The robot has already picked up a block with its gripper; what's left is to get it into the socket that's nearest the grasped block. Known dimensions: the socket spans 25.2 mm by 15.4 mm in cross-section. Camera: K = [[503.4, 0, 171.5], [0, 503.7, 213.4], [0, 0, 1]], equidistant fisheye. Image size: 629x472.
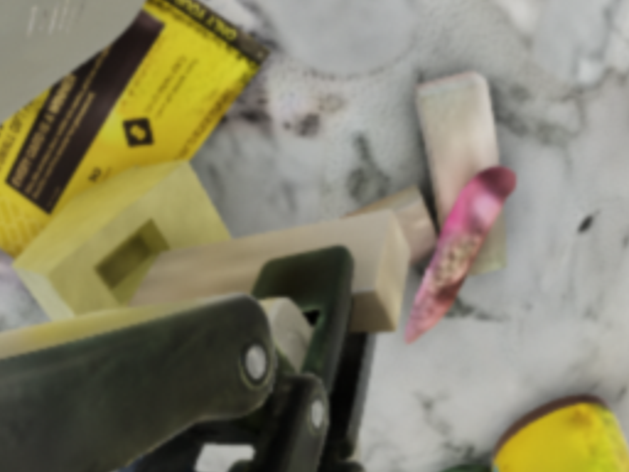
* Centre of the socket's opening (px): [135, 261]
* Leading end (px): [155, 295]
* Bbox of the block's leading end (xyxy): [122, 251, 185, 341]
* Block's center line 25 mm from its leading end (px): [218, 289]
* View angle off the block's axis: 43.7°
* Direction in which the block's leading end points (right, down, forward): [-0.71, 0.18, 0.68]
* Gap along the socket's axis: 0.51 cm
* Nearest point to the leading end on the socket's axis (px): [144, 262]
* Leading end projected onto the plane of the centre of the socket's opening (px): [147, 293]

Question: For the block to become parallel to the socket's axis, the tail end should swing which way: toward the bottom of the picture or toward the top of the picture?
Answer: Down

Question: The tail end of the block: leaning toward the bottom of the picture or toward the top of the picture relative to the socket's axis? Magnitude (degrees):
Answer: Up, 11.9°

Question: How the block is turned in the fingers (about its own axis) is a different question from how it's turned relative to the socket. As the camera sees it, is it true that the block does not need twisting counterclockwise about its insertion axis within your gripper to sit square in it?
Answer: Yes

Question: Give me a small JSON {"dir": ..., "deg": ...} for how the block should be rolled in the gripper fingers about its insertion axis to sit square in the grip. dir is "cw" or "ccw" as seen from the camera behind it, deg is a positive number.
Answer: {"dir": "cw", "deg": 7.2}

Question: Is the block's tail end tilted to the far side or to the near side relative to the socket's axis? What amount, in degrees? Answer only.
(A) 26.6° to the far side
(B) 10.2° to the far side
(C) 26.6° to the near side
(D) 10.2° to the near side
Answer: B

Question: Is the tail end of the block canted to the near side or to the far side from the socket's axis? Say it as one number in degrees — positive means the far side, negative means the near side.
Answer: +10.2

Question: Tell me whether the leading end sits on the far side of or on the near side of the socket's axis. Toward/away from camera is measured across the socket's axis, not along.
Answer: Far side

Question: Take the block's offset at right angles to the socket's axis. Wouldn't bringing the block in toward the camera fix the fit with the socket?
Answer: Yes

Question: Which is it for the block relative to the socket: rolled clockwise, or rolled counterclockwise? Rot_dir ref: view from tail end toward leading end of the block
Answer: Counterclockwise

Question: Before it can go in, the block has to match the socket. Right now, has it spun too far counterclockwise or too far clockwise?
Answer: counterclockwise
